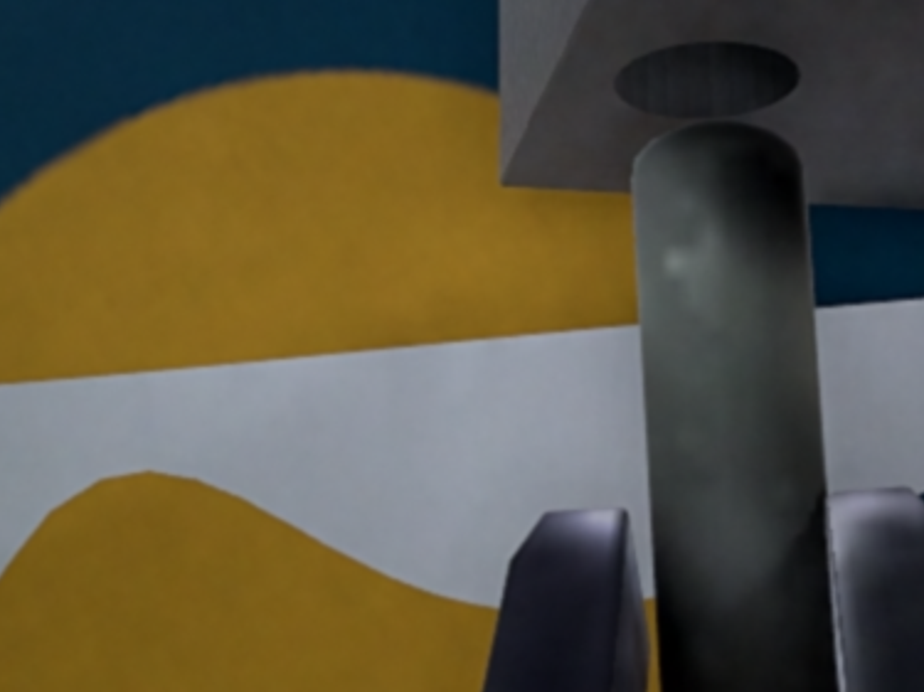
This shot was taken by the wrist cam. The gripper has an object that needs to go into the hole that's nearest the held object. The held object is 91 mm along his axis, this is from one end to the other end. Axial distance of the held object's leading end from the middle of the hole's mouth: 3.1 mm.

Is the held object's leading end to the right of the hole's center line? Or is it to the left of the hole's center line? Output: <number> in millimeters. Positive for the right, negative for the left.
0.4

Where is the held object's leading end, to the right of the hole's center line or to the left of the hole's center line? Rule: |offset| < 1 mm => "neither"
neither

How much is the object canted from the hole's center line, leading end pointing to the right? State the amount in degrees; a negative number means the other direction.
0

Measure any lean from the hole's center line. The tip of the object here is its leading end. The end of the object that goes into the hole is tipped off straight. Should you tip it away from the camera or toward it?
away

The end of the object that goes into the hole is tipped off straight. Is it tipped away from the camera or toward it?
toward

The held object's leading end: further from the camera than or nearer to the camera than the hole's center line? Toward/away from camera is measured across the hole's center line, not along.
Further

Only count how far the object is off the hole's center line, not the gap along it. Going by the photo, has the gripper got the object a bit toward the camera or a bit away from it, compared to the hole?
A bit away from the camera, 1.8 mm.
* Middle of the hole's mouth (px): [707, 83]
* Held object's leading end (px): [714, 122]
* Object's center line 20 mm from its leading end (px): [728, 345]
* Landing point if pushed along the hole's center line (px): [712, 90]
